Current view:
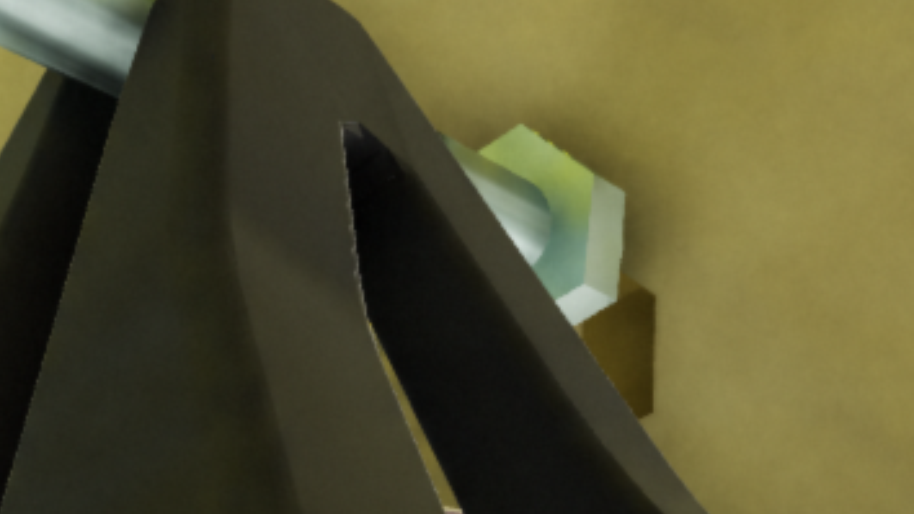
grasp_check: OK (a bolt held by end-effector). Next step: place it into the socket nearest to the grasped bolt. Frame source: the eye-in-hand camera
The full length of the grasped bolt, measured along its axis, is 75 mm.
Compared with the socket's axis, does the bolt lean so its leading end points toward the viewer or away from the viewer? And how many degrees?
18° toward
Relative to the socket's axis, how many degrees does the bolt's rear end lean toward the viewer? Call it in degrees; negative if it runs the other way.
-18
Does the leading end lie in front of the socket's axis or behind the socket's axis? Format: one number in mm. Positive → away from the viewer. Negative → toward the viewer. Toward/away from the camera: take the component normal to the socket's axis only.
2.0
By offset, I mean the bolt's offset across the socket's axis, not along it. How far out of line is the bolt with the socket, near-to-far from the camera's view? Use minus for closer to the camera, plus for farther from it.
+2.0 mm
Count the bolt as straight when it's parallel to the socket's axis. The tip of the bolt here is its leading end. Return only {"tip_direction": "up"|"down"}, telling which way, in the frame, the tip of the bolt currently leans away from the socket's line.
{"tip_direction": "down"}
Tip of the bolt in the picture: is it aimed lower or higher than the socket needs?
lower
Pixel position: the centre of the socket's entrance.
[560, 342]
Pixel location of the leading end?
[548, 246]
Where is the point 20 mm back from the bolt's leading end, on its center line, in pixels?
[386, 163]
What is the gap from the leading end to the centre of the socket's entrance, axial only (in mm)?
2.6
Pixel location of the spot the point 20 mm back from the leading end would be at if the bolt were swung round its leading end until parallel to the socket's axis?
[461, 206]
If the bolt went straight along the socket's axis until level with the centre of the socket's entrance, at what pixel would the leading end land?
[558, 251]
